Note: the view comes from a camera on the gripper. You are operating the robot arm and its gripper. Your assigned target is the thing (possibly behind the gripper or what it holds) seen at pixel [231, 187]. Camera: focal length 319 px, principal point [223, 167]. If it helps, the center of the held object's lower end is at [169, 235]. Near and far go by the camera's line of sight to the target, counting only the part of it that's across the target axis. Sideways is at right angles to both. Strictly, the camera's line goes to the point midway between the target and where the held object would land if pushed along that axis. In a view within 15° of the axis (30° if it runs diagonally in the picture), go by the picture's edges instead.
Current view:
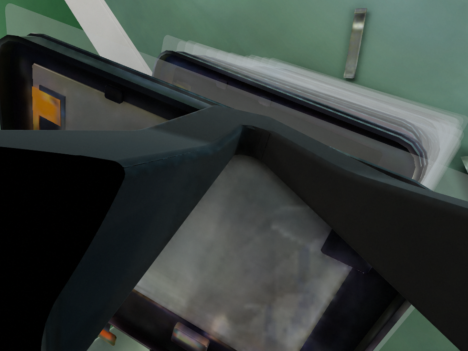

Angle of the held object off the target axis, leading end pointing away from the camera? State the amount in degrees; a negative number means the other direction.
5.3
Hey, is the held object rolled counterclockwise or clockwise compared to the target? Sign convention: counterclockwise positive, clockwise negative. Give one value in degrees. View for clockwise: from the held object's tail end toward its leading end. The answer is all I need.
-1.9
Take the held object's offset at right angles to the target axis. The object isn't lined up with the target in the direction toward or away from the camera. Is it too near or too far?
Too near
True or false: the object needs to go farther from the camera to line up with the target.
True
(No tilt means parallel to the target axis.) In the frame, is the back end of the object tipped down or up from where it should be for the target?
down
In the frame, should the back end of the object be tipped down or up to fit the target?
up
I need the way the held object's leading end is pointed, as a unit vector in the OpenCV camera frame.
[0.39, -0.37, 0.84]
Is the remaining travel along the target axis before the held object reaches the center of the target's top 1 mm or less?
No
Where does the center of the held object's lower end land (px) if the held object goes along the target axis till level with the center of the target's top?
[246, 196]
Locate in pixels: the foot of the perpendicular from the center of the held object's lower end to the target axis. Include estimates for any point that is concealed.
[152, 221]
